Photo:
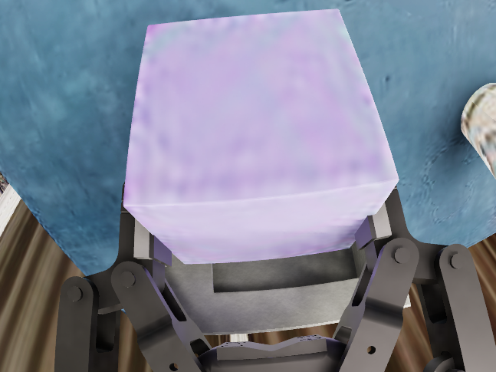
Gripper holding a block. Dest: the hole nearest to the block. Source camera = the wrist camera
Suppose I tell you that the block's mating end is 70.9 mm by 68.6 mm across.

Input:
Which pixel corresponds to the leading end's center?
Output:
(260, 187)
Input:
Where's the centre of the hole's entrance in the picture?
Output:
(286, 216)
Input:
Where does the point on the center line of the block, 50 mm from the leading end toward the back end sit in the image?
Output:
(254, 130)
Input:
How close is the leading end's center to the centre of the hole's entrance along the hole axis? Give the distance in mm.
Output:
12.2 mm
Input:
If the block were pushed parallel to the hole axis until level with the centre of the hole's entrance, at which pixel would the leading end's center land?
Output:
(258, 197)
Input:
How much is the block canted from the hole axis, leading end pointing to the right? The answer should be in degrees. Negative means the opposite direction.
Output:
+7
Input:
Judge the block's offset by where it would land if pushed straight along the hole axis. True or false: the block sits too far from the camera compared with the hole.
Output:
True
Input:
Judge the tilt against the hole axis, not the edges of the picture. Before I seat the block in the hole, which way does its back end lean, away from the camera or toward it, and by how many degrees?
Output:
Toward the camera, by 3 degrees.
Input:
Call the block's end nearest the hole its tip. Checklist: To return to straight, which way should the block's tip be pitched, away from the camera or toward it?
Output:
The tip should be pitched 3° toward the camera.
